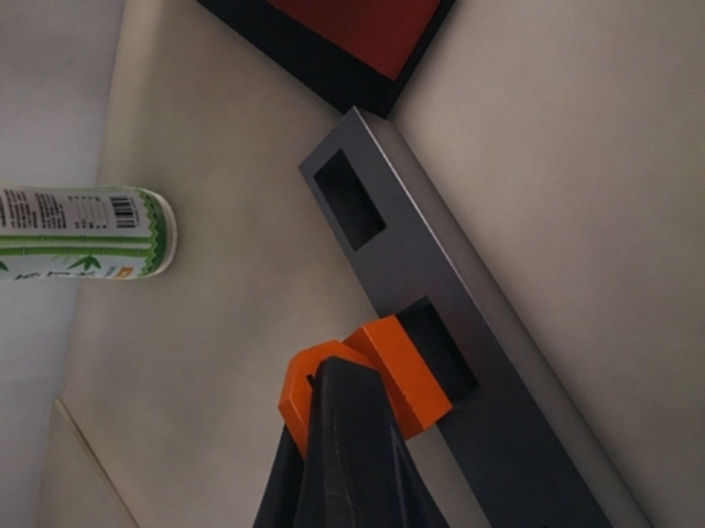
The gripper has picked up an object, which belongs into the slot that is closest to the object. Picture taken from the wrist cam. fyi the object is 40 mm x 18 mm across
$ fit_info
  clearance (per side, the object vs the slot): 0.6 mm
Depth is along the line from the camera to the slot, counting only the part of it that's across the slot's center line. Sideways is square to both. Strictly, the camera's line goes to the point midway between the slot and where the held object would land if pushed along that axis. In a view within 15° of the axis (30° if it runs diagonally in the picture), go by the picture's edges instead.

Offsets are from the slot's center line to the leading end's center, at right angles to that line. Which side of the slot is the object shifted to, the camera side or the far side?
The far side, 13.0 mm.
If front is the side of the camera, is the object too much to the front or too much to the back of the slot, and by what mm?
Too much to the back, 13.0 mm.
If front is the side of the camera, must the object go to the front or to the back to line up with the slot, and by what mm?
To the front, 13.0 mm.
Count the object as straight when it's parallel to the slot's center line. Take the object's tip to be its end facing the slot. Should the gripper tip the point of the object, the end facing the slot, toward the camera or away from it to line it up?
Away from it
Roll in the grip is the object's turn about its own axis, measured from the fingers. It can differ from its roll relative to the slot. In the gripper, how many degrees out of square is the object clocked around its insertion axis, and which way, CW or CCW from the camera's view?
2.6° CCW
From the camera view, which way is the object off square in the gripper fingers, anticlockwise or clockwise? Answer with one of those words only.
anticlockwise
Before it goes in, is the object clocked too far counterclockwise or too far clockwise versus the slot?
counterclockwise
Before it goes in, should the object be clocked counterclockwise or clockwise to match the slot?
clockwise
